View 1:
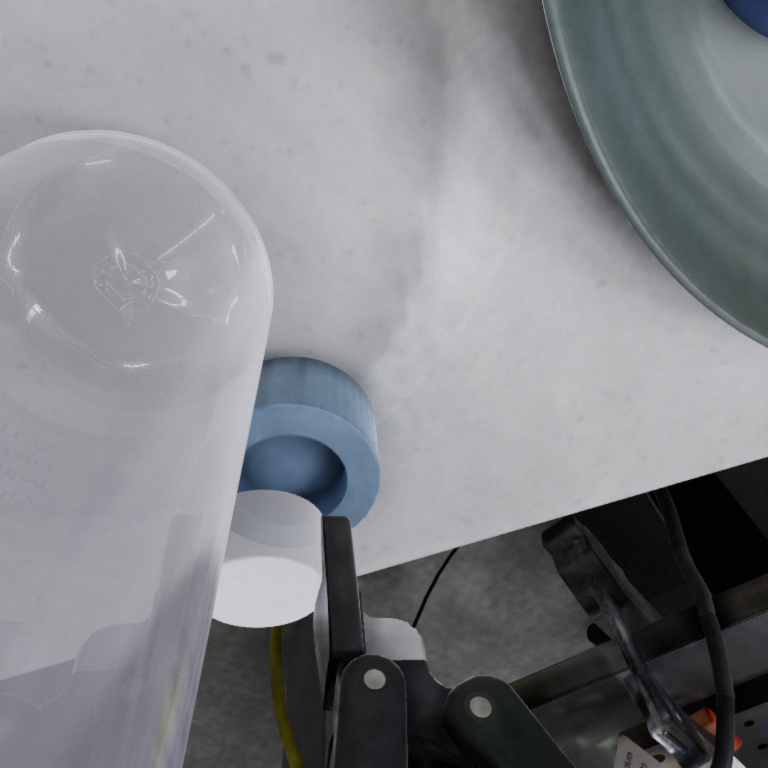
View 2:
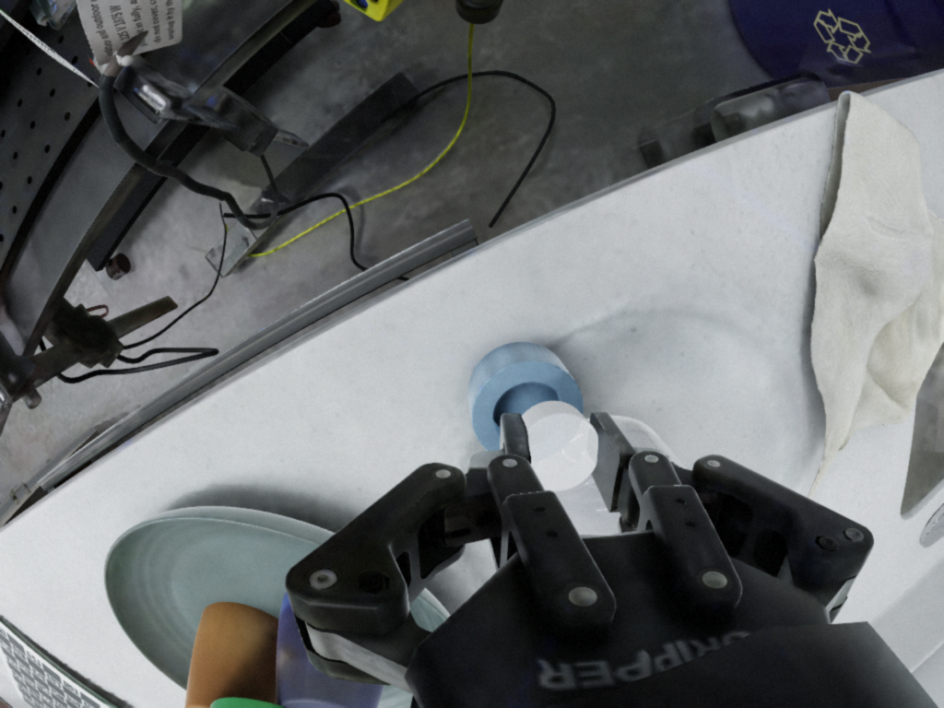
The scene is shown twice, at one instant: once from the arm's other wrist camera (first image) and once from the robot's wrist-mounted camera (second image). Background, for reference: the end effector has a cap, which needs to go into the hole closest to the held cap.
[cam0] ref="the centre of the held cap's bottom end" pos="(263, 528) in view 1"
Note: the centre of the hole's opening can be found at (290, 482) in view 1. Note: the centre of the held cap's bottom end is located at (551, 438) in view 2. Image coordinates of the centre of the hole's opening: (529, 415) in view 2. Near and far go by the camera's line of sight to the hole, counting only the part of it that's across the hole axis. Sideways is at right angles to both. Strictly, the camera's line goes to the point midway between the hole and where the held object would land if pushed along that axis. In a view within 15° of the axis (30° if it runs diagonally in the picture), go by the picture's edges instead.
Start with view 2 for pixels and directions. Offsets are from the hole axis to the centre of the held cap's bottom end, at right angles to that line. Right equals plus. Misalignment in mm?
4.7 mm
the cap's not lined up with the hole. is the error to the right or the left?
to the right
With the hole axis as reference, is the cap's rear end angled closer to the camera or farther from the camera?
closer
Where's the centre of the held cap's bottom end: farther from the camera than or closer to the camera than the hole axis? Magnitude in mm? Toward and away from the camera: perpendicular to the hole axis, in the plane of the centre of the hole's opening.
2.6 mm farther
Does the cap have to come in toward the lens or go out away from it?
in
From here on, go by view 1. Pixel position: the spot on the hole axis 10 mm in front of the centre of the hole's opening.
(287, 506)
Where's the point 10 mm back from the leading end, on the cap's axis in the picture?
(261, 565)
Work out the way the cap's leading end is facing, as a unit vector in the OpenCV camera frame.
[-0.10, -0.67, 0.73]
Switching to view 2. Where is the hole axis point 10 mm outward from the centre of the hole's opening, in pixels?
(533, 426)
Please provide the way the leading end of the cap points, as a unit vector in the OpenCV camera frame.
[-0.01, -0.13, 0.99]
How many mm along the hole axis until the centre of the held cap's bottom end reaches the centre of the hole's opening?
18.9 mm
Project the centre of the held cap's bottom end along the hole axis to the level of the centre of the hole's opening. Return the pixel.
(541, 415)
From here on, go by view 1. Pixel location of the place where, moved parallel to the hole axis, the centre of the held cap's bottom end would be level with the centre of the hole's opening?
(269, 479)
